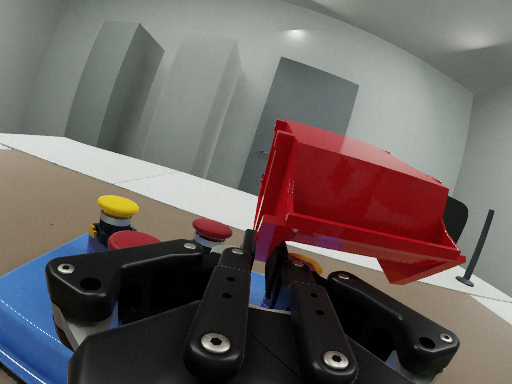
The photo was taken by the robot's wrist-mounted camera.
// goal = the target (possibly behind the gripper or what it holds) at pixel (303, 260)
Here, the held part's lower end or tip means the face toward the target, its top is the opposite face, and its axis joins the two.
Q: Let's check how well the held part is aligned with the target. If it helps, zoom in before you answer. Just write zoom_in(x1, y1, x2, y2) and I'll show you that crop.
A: zoom_in(180, 50, 460, 330)
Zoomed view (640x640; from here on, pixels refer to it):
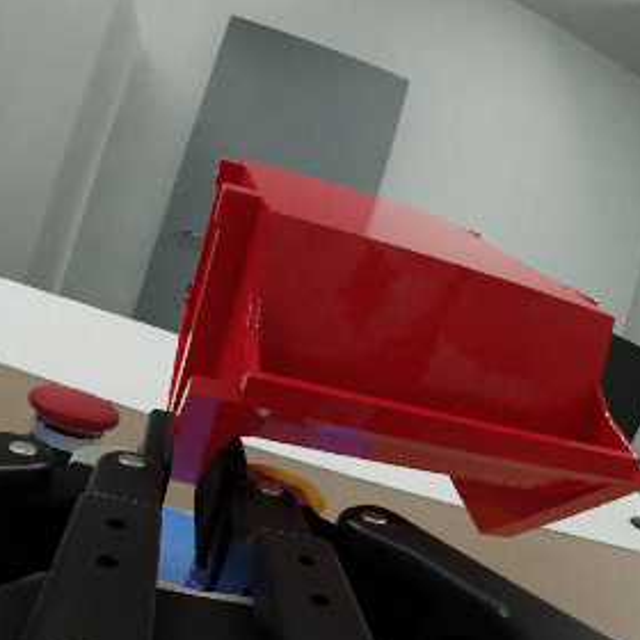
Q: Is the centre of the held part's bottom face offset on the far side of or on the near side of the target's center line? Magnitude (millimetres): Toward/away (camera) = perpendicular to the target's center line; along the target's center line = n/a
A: Hard to tell from this view: probably between 3 mm to the near side and 9 mm to the far side. I'd look again from closer, or from another side.
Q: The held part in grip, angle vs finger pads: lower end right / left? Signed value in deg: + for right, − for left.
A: 0
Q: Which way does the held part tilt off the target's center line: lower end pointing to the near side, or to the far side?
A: far side
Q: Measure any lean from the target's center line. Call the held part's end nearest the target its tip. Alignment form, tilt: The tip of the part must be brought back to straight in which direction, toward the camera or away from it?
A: The tip must be brought back 14° toward the camera.
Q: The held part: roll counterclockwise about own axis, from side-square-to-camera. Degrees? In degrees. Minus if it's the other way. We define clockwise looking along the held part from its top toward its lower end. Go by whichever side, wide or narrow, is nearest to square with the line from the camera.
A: 17
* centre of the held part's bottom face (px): (315, 400)
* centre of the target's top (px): (282, 481)
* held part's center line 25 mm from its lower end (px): (336, 340)
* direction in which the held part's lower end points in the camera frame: [-0.22, 0.91, 0.35]
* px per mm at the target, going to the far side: 0.8
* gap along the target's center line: 34 mm
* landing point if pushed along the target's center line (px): (285, 479)
